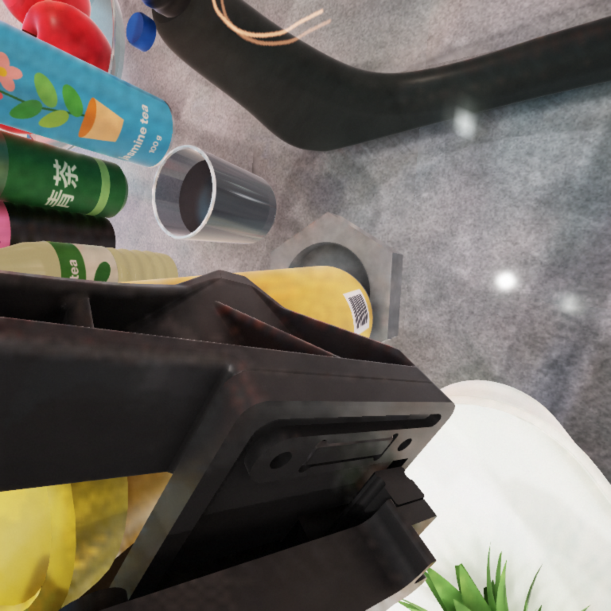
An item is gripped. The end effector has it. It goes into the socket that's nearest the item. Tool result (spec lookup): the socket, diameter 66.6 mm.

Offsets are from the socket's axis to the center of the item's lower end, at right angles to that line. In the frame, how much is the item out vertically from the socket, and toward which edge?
16 mm, toward the bottom edge

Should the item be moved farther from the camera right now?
Yes

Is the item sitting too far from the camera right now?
No

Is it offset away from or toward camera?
Toward

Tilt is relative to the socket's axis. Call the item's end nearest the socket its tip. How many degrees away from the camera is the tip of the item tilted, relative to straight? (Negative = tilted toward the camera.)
7°

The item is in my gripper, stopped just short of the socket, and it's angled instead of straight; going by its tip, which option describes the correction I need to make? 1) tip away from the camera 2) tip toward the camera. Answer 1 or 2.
2

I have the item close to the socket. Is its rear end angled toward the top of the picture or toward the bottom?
Bottom

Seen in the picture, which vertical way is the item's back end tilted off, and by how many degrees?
Down, 5°

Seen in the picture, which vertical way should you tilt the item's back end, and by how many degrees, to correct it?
Up, 5°
